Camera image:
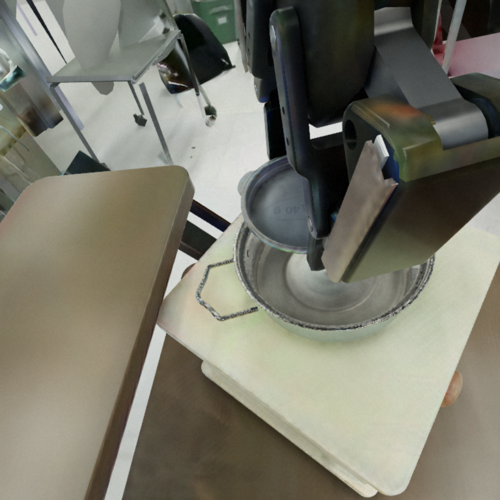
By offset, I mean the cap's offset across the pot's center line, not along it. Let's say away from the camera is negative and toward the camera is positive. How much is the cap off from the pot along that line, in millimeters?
-14.2 mm
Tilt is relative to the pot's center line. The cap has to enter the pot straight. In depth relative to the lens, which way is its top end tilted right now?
Toward the lens
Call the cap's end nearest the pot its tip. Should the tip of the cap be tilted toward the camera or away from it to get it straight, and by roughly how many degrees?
Toward the camera, 4°
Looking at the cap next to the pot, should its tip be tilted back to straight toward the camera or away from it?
Its tip should be tilted back toward the camera.
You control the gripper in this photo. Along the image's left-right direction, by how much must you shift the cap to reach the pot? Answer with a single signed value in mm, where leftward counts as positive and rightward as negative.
-10.0 mm
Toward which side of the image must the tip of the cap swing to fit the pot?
Right
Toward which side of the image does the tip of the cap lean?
Left
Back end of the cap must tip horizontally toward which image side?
Left
